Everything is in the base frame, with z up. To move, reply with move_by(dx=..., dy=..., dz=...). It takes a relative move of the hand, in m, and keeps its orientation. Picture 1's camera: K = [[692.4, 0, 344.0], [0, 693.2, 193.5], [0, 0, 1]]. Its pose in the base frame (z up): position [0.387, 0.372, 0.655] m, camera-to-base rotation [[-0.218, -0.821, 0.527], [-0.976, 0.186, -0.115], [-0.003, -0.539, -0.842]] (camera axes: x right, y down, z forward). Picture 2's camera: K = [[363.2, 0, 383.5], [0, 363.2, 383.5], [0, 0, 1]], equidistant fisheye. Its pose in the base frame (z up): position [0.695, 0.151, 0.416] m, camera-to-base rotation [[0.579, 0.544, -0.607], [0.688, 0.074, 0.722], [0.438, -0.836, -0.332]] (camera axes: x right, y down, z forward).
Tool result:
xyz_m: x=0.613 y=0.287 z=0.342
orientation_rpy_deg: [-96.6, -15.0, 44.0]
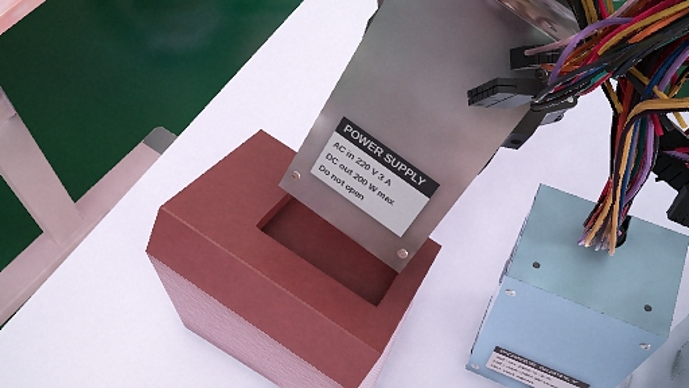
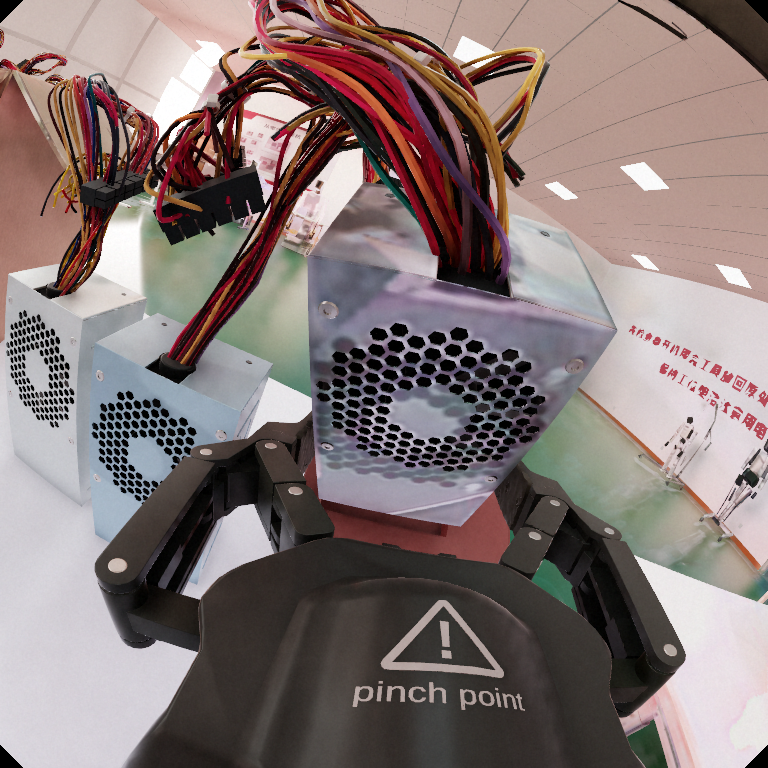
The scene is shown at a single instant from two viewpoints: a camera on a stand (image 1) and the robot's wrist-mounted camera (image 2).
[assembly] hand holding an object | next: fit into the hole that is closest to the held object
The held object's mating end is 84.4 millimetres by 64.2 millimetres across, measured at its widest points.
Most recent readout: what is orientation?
[-96.6, -15.0, 44.0]

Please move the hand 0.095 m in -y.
move_by(dx=0.000, dy=-0.095, dz=0.000)
